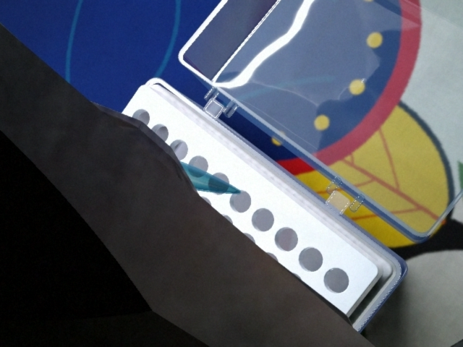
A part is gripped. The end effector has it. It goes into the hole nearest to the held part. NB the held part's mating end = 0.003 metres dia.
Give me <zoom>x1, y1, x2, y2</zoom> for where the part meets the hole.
<zoom>180, 150, 280, 250</zoom>
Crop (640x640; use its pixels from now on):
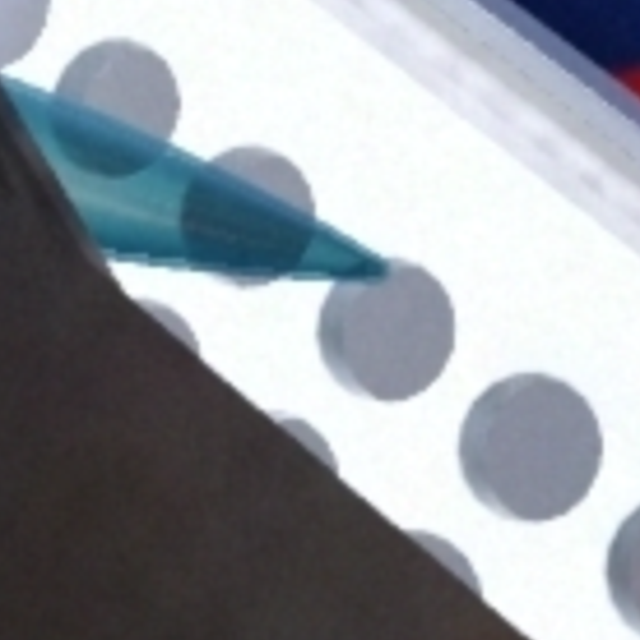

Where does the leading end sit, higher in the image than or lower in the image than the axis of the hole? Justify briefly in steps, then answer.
Leading end at [378, 269], hole at [386, 330]
Gap along the axis ≈ 2.3 mm
Pushed straight in, it lands at [393, 274]
Its miss has a component of 56.4 px toward the top of the picture
Scale that way ≈ 18.47 px/mm
Offset = 56.4 / 18.47 = 3.1 mm
=> Higher
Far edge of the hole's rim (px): [320, 312]
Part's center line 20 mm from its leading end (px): [230, 226]
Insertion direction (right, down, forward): [0.37, 0.14, 0.92]
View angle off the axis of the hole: 22°
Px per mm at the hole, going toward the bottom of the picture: 18.5
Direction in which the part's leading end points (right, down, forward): [0.37, 0.13, 0.92]
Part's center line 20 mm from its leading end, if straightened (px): [228, 224]
